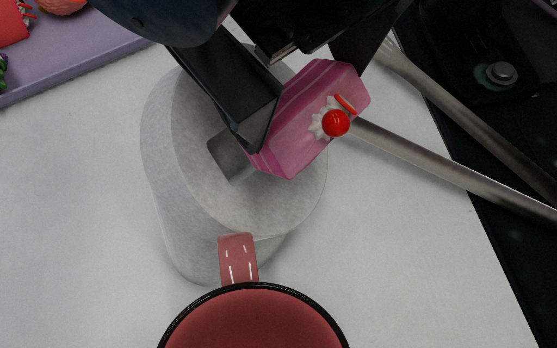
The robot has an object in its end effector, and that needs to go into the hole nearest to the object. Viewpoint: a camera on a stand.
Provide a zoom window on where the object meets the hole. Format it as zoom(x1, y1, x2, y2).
zoom(150, 0, 400, 250)
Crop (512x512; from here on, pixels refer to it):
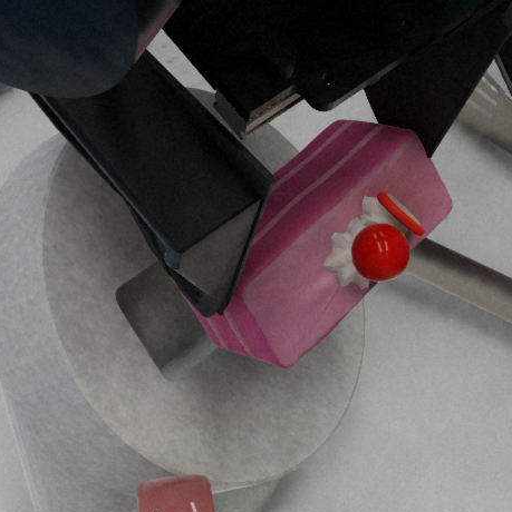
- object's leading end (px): (278, 228)
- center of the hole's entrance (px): (218, 281)
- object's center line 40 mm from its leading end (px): (373, 244)
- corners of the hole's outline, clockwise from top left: (110, 293), (259, 183), (310, 269), (170, 388)
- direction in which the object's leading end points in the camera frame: [-0.57, -0.17, 0.80]
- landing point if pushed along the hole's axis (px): (195, 263)

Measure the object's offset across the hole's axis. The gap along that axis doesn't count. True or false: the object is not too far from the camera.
True

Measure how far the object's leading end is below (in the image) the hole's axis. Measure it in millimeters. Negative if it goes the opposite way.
-7.3

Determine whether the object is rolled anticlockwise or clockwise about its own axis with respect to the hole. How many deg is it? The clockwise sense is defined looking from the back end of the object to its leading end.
anticlockwise, 10 degrees

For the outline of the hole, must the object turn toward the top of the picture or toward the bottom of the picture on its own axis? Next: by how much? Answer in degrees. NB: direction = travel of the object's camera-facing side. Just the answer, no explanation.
up, 10 degrees

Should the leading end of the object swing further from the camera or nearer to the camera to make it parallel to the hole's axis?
nearer

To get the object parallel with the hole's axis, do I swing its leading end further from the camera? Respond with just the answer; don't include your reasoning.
no
